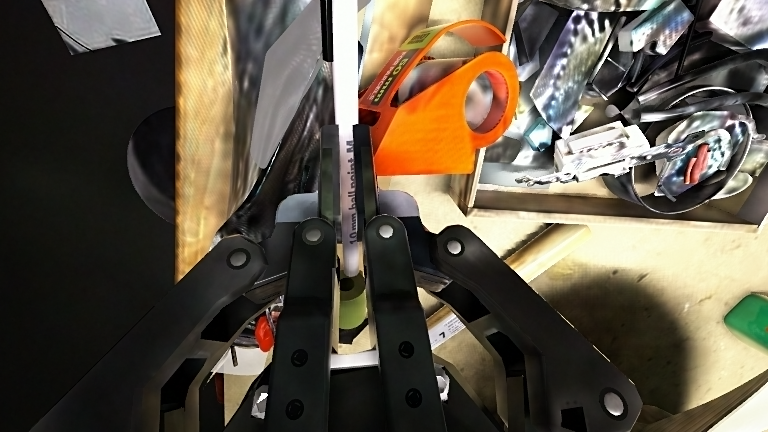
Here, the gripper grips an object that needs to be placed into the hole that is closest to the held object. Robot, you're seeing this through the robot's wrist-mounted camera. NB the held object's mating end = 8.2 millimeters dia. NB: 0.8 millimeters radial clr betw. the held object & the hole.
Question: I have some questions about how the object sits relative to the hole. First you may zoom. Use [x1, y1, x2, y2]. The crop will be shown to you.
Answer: [310, 230, 410, 330]
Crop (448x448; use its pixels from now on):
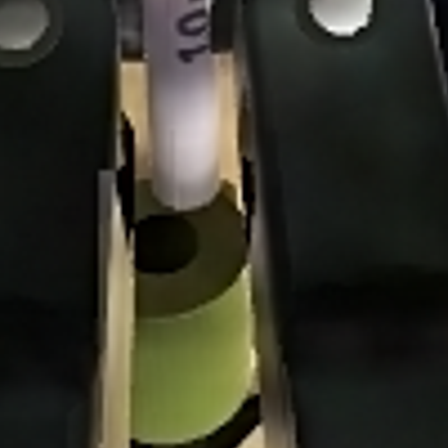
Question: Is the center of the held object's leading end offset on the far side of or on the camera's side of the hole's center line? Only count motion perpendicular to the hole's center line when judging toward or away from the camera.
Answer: Camera's side
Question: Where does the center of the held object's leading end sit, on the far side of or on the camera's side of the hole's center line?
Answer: Camera's side
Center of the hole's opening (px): (161, 243)
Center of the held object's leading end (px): (186, 184)
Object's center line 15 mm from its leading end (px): (183, 96)
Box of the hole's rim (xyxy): [122, 213, 200, 274]
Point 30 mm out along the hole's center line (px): (148, 68)
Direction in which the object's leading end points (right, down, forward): [-0.05, 0.78, 0.63]
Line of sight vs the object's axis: 40°
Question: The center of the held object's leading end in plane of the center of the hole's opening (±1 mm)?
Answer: No
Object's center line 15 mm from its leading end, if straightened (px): (181, 92)
